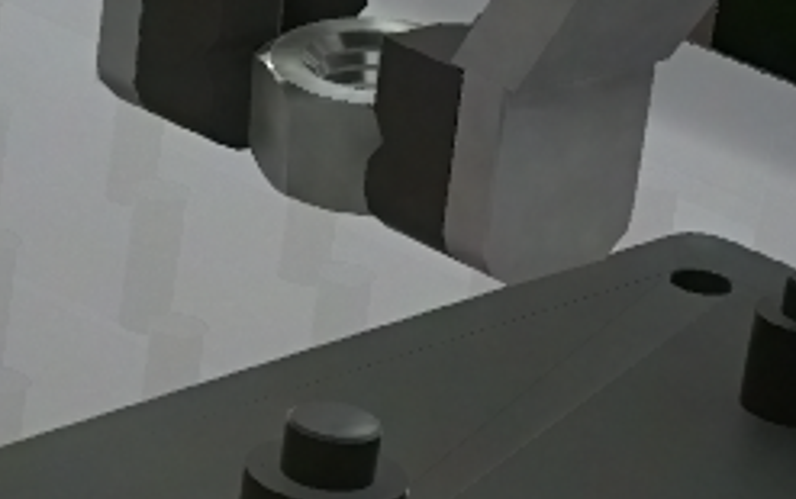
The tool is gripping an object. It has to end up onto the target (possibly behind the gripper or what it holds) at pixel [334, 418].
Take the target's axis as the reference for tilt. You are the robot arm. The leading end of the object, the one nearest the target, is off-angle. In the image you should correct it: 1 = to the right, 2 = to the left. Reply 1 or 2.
2
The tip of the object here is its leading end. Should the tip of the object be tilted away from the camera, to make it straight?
No
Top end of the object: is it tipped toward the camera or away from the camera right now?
toward
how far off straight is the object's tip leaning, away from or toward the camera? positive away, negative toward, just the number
+3.9°
